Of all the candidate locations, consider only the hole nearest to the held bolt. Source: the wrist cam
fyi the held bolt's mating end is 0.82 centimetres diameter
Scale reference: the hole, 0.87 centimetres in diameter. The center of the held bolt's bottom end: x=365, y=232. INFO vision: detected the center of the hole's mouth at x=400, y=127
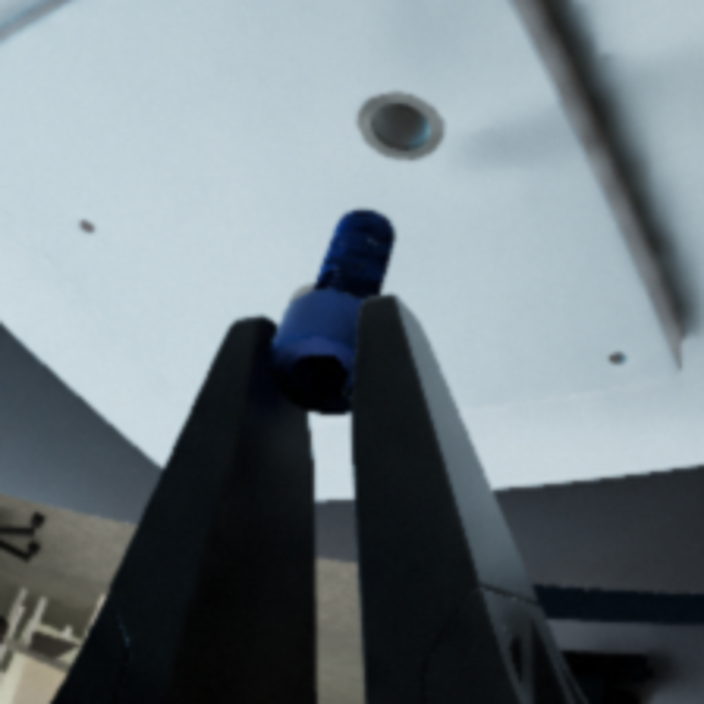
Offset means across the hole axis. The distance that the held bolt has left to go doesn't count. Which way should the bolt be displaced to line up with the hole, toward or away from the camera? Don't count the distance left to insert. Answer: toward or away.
toward
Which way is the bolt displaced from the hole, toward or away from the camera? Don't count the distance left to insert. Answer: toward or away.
away
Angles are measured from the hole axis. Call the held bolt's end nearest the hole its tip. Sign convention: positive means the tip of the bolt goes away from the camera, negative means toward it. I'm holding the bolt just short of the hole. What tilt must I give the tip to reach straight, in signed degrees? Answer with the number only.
-11
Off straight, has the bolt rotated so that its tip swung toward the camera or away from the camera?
Away from the camera
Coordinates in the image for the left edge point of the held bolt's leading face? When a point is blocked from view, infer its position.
x=336, y=223
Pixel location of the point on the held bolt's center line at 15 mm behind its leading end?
x=344, y=301
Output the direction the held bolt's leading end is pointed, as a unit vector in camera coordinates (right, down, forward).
[0.22, -0.53, 0.82]
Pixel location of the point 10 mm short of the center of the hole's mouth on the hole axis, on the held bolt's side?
x=387, y=172
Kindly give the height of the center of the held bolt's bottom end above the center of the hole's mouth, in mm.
17.1
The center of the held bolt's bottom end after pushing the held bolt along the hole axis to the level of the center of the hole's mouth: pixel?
x=389, y=152
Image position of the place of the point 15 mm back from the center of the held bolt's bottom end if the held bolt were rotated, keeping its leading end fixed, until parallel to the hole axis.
x=340, y=316
